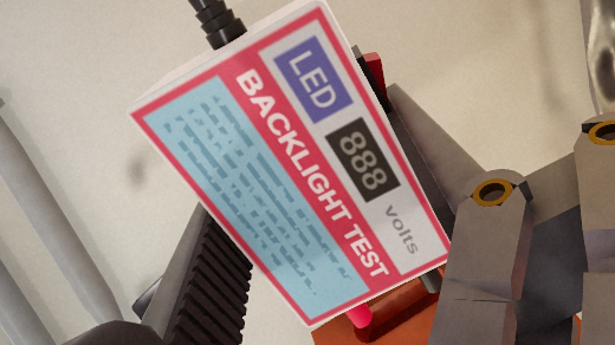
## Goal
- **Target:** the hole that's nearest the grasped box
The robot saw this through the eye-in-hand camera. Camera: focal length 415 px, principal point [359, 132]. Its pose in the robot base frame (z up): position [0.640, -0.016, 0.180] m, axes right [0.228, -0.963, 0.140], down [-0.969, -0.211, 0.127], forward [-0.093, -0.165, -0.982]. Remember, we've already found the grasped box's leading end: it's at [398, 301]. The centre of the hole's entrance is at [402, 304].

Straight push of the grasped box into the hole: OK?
No. Tilt the grasped box's back end 9° right and 18° toward the bottom of the picture, pivoting on its leading end. Turn it 9° counterclockwise, as seen from its back end. Then slide it straight in.

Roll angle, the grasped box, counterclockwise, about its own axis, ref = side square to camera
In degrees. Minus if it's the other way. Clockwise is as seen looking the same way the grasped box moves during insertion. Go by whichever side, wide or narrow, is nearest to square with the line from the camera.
-15

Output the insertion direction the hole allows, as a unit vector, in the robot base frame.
[-0.61, -0.58, -0.55]

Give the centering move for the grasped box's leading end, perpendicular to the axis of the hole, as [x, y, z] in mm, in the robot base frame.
[0.1, -0.4, 0.3]
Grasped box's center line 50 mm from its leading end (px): [333, 204]
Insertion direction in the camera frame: [0.34, 0.64, 0.69]
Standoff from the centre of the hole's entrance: 3.4 mm
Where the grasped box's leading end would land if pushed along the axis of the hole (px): [400, 304]
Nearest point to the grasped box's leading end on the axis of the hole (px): [399, 301]
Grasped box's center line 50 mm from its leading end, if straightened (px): [351, 239]
